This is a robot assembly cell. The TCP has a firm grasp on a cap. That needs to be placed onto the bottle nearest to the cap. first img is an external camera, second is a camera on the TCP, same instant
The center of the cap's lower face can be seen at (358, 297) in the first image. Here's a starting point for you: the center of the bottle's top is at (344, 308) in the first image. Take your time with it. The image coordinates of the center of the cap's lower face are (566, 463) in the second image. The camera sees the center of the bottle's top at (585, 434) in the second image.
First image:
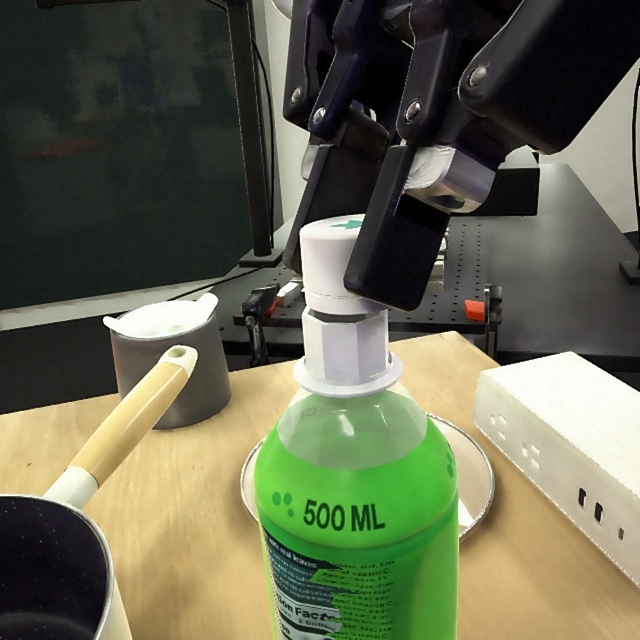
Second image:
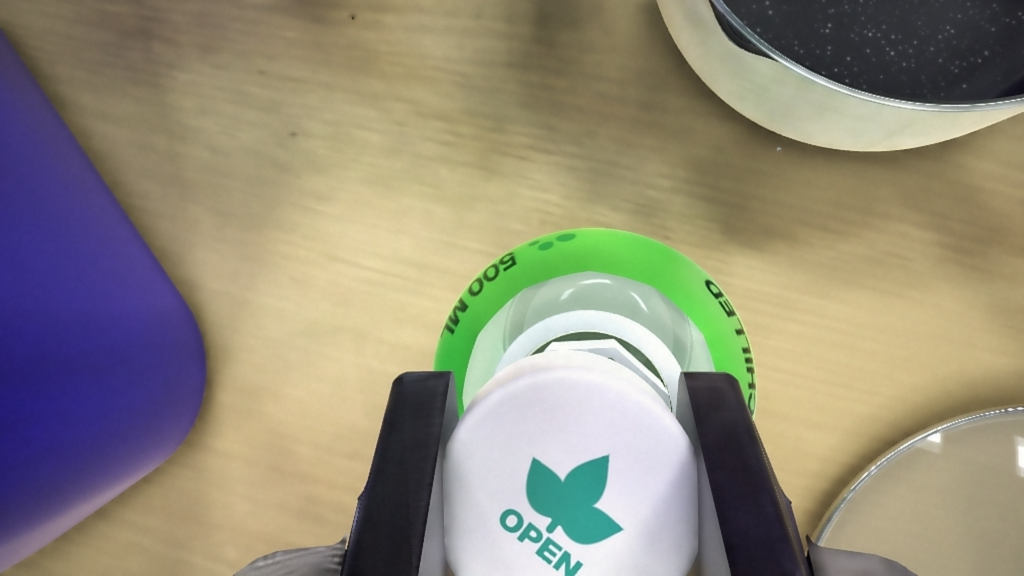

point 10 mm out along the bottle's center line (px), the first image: (343, 275)
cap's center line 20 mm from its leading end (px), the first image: (353, 226)
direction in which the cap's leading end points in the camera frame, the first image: [0.10, 0.94, 0.34]
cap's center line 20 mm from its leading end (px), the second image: (568, 502)
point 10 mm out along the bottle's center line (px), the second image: (583, 448)
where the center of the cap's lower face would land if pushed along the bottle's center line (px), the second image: (567, 458)
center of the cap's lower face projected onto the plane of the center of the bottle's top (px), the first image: (359, 308)

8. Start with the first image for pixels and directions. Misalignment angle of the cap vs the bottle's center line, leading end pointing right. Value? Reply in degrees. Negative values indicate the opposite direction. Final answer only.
2

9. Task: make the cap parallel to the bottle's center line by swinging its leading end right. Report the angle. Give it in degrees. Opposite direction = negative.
-2

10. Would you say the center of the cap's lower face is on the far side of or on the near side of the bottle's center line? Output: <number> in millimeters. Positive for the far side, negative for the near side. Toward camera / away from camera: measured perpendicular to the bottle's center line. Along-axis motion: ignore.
0

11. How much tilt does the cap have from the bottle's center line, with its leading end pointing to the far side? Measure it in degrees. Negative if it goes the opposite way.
-3

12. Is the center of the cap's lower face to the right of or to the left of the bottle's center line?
right

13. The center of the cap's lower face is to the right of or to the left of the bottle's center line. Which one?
right

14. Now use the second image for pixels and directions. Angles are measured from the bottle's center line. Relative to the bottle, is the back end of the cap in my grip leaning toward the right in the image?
Yes

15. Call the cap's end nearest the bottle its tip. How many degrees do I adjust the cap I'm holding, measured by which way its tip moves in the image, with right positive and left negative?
3°
